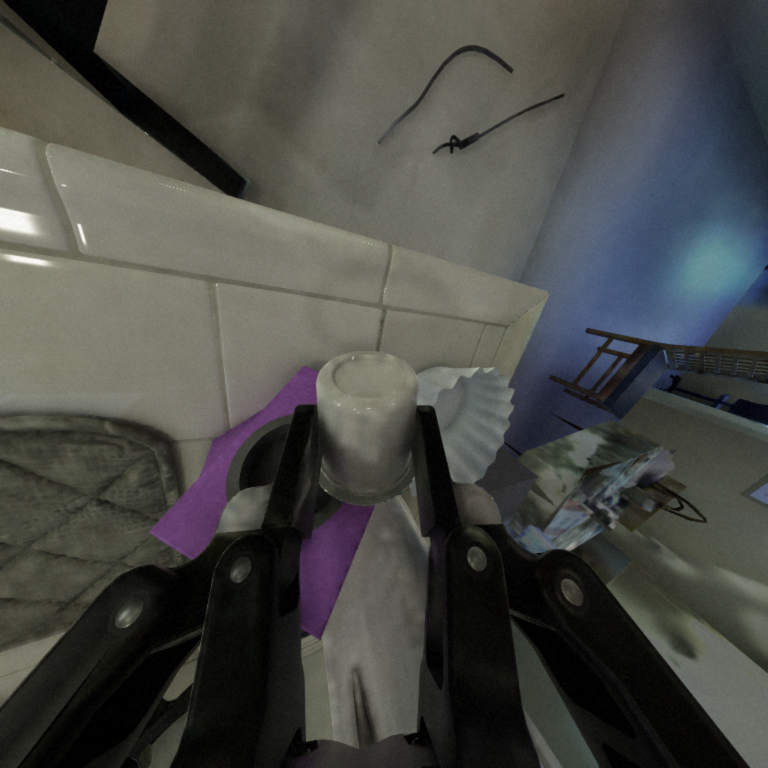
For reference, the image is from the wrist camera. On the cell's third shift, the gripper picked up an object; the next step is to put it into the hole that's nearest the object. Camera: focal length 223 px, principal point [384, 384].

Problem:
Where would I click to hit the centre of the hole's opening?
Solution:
[294, 466]
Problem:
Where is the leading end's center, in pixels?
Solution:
[366, 451]
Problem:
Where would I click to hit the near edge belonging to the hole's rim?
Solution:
[297, 522]
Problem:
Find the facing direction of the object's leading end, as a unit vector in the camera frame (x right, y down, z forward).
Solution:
[-0.07, 0.78, 0.62]
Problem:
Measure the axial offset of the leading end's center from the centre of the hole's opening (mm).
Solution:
19.0
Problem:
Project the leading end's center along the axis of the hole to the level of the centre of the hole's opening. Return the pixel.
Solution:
[363, 463]
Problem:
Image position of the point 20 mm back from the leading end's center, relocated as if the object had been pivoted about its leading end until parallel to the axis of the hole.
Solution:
[370, 433]
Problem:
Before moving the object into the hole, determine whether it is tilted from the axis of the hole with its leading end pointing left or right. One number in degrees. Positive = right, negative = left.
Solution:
0
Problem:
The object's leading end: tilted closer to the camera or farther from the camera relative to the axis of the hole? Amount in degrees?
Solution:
16° closer
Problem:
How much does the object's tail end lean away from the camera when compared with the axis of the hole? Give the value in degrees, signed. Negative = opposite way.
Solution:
16
